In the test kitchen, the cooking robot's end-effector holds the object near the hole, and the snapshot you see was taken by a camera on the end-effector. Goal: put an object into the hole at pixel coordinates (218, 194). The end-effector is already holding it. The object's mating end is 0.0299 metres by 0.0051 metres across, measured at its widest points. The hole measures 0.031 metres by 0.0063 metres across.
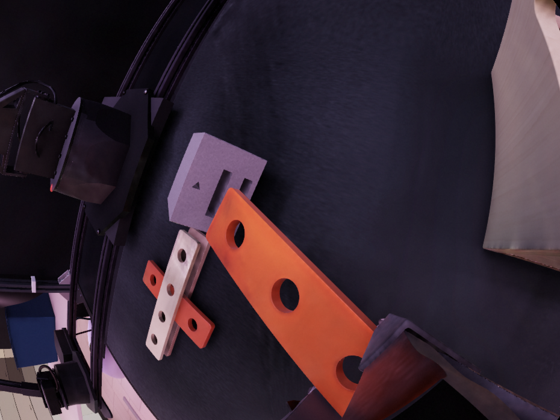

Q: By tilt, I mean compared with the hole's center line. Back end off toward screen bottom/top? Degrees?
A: Toward screen bottom, 18°
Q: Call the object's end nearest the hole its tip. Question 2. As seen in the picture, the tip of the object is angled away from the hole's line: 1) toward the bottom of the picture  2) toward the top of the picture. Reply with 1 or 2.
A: 2
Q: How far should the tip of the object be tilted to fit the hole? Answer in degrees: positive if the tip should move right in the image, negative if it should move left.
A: +12°
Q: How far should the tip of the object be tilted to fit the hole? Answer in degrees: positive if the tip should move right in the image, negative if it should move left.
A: +12°
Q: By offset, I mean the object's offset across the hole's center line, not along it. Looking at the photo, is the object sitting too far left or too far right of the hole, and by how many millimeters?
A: Too far left, 6.7 mm
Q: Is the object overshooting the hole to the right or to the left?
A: left
